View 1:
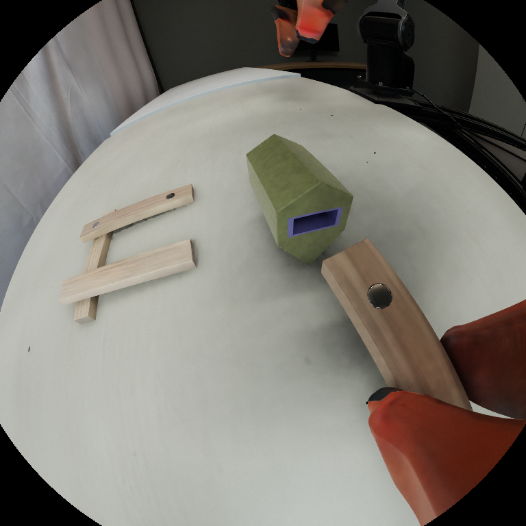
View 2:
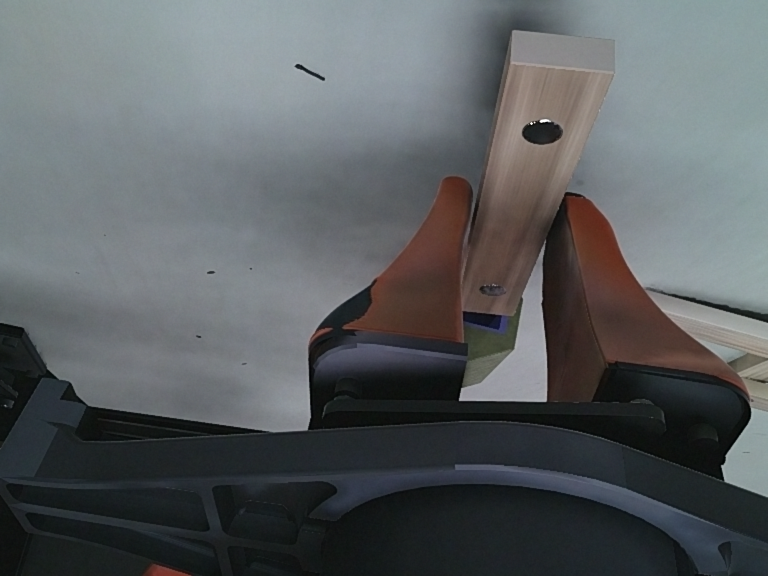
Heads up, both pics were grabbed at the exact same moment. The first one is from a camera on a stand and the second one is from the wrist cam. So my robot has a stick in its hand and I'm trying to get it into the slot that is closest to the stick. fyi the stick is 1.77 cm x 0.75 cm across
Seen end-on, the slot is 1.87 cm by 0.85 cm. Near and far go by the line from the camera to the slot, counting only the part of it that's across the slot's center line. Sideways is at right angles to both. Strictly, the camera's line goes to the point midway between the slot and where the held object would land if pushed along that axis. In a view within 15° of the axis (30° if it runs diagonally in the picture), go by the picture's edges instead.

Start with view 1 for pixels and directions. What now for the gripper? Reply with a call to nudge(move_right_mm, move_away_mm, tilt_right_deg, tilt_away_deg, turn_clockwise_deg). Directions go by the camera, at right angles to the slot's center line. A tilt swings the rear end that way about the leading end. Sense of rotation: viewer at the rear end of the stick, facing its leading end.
nudge(-2.4, 3.5, -5, -5, 6)

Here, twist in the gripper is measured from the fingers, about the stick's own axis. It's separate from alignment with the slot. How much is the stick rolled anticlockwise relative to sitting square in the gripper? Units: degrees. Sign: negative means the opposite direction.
1
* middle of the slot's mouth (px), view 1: (315, 221)
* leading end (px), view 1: (344, 254)
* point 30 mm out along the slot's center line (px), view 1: (354, 286)
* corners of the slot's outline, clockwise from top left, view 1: (293, 218), (338, 209), (334, 224), (292, 234)
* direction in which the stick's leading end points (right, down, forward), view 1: [-0.38, -0.75, 0.53]
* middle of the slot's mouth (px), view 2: (474, 311)
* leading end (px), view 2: (485, 302)
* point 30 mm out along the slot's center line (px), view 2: (496, 279)
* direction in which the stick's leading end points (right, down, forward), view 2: [0.01, 0.41, 0.91]
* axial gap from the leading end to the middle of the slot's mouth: 20 mm
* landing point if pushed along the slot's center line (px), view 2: (470, 323)
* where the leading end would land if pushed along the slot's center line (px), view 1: (317, 213)

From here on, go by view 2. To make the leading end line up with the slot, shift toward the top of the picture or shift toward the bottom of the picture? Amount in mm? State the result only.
4 mm up

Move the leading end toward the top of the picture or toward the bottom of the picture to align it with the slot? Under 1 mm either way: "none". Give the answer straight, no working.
up
